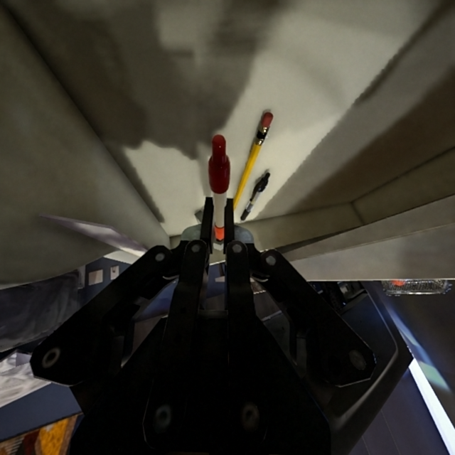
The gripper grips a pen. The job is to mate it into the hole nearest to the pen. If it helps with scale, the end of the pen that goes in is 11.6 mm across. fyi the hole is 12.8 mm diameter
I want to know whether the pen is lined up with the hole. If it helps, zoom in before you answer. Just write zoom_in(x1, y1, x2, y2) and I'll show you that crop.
zoom_in(170, 190, 270, 290)
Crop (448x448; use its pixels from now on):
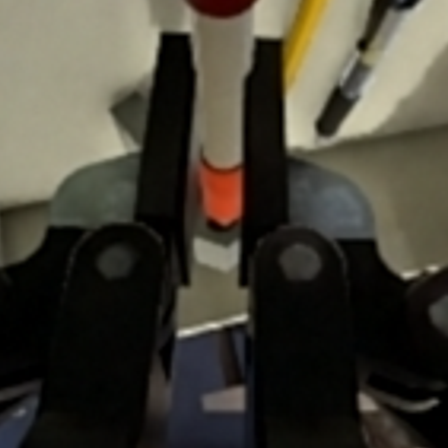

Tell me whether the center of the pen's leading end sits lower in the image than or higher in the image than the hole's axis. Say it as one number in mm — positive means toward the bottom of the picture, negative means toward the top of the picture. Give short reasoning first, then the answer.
Leading end at (224, 218), hole at (220, 213)
Gap along the axis ≈ 10.2 mm
Pushed straight in, it lands at (224, 226)
Its miss has a component of 13.1 px toward the bottom of the picture
Scale that way ≈ 3.04 px/mm
Offset = 13.1 / 3.04 = 4.3 mm
Answer: 4.3
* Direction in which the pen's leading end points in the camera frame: [-0.05, 0.34, 0.94]
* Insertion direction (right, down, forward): [-0.05, 0.33, 0.94]
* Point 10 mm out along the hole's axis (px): (220, 204)
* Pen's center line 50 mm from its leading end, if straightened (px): (225, 162)
